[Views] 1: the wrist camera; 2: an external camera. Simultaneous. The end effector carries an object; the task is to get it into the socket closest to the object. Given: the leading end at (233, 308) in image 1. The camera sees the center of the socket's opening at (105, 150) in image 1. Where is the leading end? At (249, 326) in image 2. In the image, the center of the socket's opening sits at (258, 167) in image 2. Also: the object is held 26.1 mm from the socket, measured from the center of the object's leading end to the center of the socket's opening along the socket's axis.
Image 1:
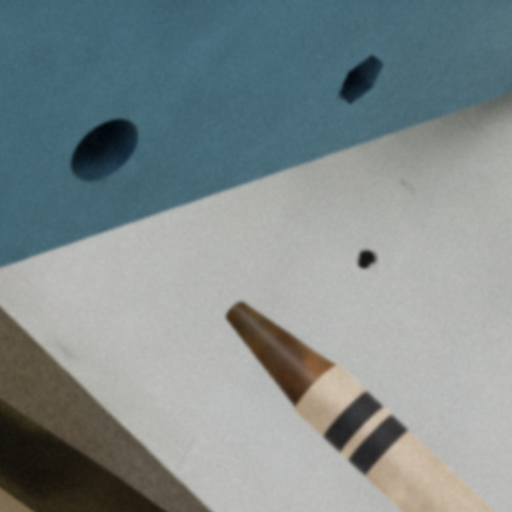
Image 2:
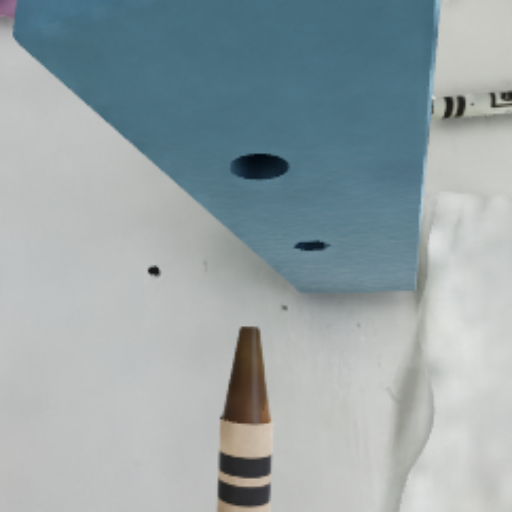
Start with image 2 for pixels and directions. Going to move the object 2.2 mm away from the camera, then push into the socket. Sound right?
Not yet. Tilt the object's tail end 7.2° toward the camera, pivoting on its leading end. Then make that move, and slide it straight in.
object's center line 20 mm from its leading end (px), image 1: (355, 423)
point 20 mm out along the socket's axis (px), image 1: (213, 267)
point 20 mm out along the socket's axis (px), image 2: (254, 289)
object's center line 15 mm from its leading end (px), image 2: (246, 427)
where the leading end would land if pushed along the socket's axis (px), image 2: (256, 161)
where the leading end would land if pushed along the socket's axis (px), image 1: (90, 153)

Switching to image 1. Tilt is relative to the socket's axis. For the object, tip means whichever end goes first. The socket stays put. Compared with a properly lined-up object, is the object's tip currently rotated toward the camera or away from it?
The tip is rotated 5.9° toward the camera.

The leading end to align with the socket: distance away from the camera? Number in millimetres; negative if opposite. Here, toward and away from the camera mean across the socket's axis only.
1.6

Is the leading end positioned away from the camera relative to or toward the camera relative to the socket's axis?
toward
